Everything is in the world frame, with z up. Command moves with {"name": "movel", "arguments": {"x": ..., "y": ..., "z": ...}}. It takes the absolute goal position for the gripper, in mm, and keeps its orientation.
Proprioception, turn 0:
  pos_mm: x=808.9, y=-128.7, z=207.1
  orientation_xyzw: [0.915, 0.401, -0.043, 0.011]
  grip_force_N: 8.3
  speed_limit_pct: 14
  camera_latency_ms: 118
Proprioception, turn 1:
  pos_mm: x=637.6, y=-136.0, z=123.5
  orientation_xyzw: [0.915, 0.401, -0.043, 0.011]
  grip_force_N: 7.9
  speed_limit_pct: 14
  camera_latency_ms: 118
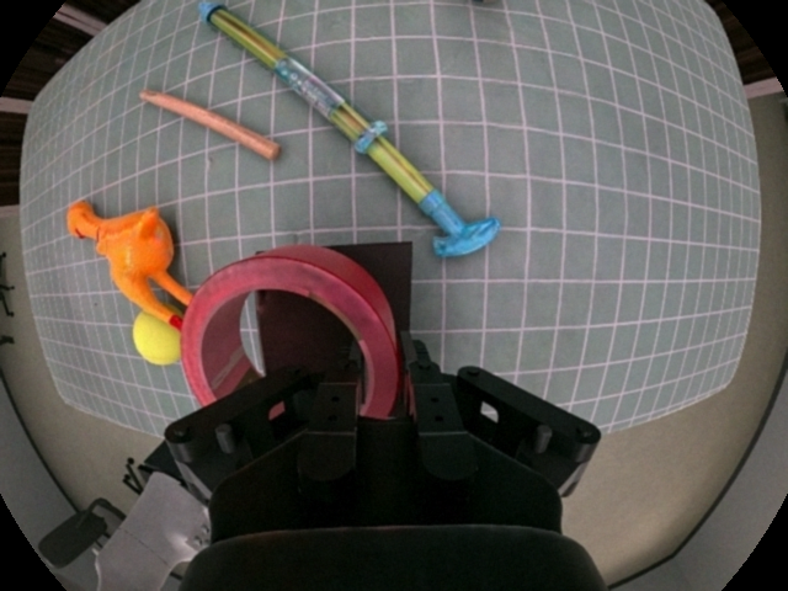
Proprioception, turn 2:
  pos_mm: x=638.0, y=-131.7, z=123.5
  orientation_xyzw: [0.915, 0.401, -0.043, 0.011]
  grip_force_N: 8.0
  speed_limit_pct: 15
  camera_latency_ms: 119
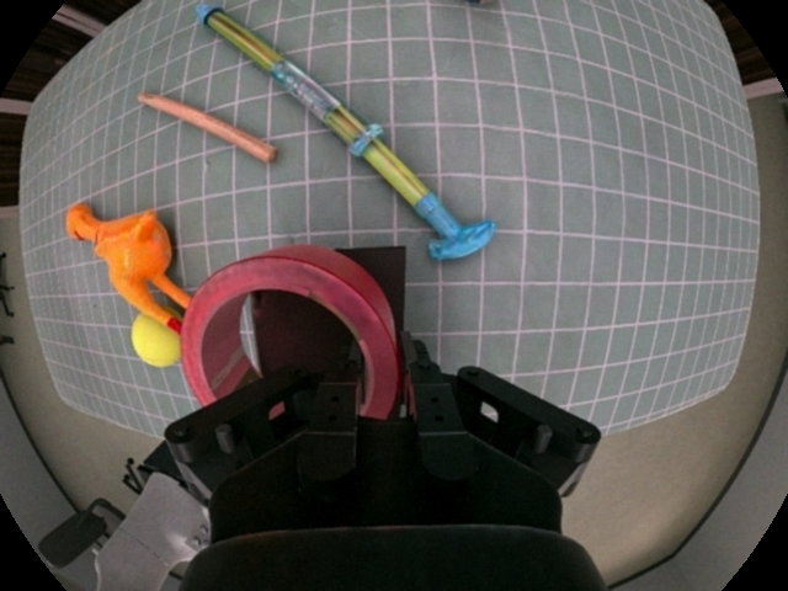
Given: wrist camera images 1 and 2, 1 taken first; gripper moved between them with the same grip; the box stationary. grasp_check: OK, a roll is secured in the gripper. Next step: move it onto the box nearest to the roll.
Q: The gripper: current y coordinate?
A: -131.7

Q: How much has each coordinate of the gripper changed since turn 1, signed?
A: x=0.4, y=4.3, z=0.0

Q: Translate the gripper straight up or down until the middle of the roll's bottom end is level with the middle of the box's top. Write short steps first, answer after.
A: Now at x=638.0, y=-131.7, z=123.5
Move by x=0.0, y=0.0, z=-13.3
x: 638.0 + 0.0 = 638.0
y: -131.7 + 0.0 = -131.7
z: 123.5 - 13.3 = 110.2
Answer: {"name": "movel", "arguments": {"x": 638.0, "y": -131.7, "z": 110.2}}

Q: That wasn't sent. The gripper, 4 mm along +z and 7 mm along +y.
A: {"name": "movel", "arguments": {"x": 638.0, "y": -124.7, "z": 127.5}}
